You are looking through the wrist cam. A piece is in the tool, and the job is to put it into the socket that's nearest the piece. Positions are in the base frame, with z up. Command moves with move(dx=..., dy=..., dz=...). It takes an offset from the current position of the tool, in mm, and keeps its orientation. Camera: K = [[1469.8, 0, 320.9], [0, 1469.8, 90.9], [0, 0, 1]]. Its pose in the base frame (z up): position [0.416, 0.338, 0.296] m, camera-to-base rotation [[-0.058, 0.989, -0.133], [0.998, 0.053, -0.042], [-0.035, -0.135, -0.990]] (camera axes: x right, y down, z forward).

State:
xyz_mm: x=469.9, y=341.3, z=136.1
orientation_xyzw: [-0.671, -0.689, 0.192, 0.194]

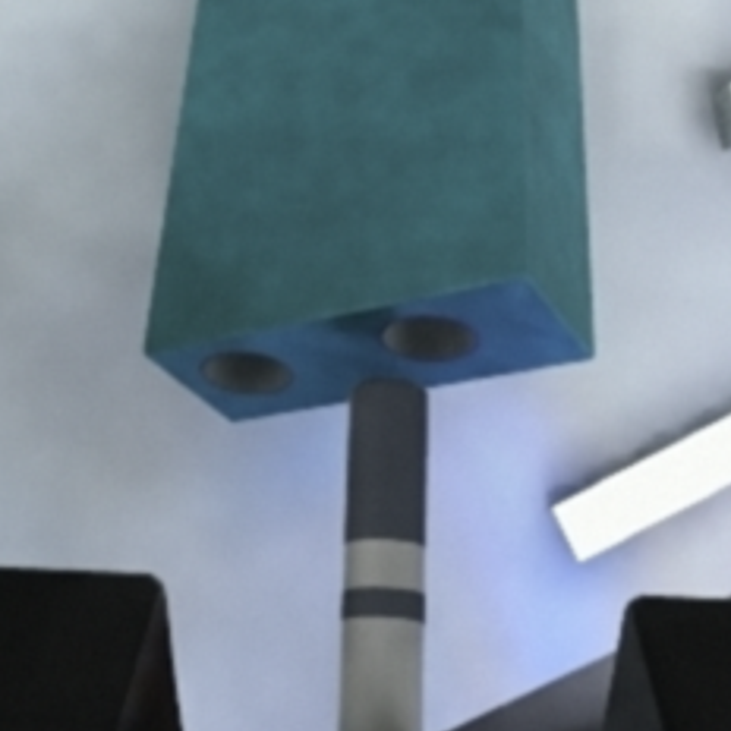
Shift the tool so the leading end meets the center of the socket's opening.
move(dx=-5.7, dy=4.6, dz=-3.2)
